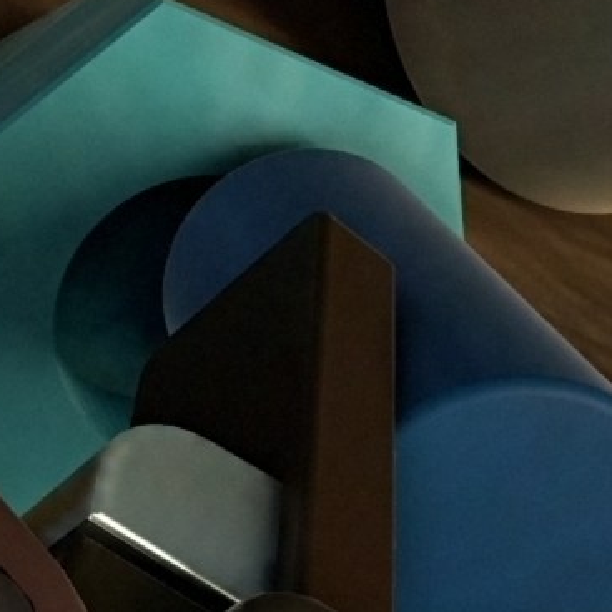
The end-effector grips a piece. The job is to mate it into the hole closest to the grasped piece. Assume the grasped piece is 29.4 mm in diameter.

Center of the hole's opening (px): [206, 326]
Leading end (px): [302, 284]
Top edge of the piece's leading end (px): [305, 145]
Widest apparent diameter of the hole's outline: 306 px
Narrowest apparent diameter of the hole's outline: 285 px
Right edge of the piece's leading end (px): [438, 277]
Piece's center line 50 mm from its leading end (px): [454, 514]
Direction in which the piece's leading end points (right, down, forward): [-0.22, -0.38, 0.90]
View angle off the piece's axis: 24°
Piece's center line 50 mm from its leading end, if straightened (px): [491, 461]
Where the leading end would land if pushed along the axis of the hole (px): [293, 276]
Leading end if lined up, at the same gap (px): [213, 335]

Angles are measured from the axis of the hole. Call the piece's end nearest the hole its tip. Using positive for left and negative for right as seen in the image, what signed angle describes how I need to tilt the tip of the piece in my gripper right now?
3°

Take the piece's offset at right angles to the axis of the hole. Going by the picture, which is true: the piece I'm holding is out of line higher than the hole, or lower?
higher

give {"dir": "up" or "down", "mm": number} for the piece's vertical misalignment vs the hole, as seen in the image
{"dir": "up", "mm": 4.7}

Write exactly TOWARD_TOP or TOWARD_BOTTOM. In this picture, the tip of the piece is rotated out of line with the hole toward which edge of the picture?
TOWARD_TOP

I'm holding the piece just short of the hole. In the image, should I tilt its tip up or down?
Down
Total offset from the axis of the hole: 10.6 mm
